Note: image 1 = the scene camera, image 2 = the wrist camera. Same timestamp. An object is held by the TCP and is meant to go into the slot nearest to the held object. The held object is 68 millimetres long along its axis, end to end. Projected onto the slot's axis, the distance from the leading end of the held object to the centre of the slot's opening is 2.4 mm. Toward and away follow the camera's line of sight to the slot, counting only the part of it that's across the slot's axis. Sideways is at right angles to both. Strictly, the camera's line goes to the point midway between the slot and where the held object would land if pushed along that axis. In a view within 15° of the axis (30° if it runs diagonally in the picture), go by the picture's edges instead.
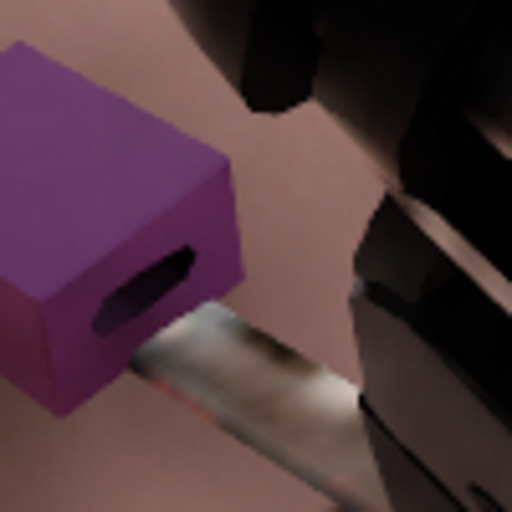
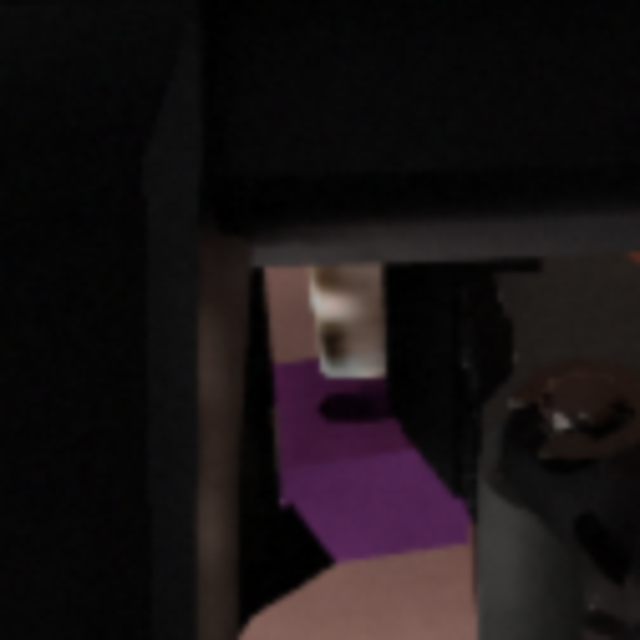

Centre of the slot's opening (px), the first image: (144, 290)
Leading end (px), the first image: (170, 333)
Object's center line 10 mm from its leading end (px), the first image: (272, 401)
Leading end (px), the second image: (368, 368)
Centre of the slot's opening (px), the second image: (371, 404)
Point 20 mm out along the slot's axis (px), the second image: (367, 297)
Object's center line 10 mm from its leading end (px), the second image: (365, 314)
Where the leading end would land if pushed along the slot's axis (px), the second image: (368, 380)
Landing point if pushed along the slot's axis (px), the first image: (147, 318)
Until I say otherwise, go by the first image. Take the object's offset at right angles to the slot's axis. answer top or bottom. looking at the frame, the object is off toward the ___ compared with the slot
bottom
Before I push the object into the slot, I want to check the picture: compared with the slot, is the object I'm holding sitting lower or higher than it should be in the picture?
lower
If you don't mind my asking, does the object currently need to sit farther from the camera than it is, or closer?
closer
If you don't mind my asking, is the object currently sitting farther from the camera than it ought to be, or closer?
farther
